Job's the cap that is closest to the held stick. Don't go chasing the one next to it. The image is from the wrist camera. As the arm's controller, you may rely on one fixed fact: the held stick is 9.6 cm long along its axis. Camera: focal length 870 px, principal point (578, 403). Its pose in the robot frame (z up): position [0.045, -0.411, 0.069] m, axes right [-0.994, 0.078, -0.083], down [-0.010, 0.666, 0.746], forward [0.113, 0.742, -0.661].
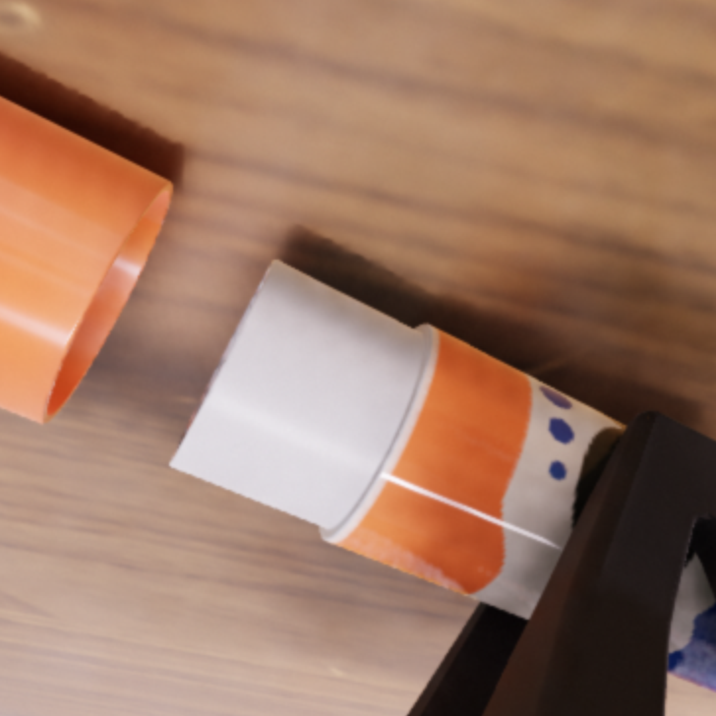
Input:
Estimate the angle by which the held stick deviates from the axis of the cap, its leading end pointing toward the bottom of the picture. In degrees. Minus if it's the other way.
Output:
0
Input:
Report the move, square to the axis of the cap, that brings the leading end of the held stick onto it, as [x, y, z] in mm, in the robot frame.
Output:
[-0.1, -0.2, -0.8]
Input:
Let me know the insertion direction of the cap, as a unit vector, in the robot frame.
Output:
[0.78, -0.62, 0.00]
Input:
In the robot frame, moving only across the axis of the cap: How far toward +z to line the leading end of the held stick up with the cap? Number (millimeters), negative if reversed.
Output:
-0.8
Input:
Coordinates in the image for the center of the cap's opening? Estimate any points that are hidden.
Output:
(110, 302)
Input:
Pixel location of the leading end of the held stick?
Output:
(221, 360)
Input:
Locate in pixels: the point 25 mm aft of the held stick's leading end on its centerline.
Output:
(431, 454)
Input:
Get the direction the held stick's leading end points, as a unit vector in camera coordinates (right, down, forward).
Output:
[-0.82, -0.42, -0.38]
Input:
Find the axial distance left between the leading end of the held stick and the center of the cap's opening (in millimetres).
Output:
11.8 mm
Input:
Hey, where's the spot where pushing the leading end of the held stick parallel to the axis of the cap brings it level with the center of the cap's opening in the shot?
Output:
(107, 308)
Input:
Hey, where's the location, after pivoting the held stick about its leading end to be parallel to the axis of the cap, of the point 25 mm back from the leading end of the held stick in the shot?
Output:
(431, 454)
